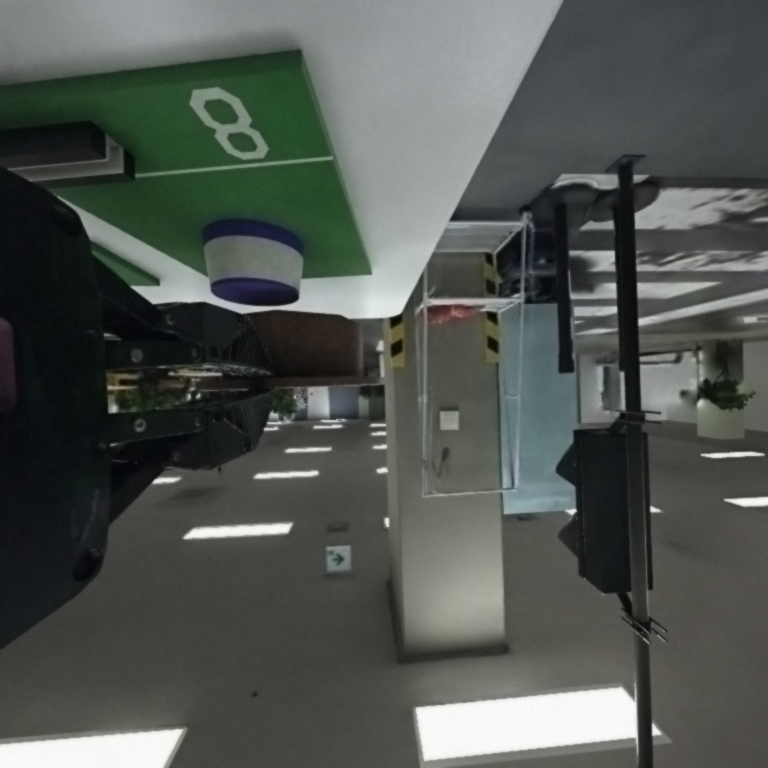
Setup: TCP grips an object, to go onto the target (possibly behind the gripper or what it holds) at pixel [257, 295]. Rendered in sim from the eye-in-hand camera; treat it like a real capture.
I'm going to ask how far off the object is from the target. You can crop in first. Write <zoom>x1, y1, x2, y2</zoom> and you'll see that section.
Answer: <zoom>150, 210, 390, 450</zoom>
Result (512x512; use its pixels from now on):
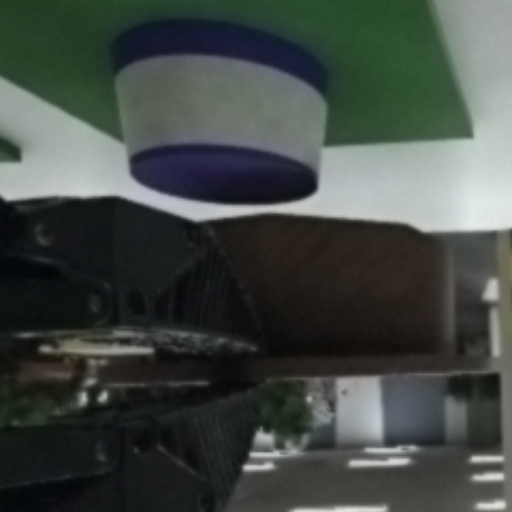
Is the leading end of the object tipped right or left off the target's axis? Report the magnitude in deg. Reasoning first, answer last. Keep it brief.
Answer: Leading end at (304, 248)
50 mm back along its center line: (309, 378)
If it were straight, that would be at (308, 378)
The difference has a component of 1.3 px right
At about 2.72 px/mm, that's 1.3 / 2.72 = 0.5 mm
Its back end leans asin(0.5 / 50) = 1° that way, so its leading end points left
Answer: left, 1°
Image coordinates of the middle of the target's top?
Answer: (228, 183)
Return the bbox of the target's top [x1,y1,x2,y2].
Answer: [129, 154, 316, 205]
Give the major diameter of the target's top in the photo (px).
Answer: 188 px
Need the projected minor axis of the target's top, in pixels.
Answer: 49 px
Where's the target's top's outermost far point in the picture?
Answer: (233, 205)
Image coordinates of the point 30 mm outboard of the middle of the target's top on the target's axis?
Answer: (230, 271)
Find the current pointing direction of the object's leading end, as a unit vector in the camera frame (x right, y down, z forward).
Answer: [-0.04, -1.00, 0.00]
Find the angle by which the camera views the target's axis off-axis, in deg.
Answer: 74°
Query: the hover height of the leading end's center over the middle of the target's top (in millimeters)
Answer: 17.3 mm
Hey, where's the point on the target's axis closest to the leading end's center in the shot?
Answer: (229, 233)
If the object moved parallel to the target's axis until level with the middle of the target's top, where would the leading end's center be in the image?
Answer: (303, 203)
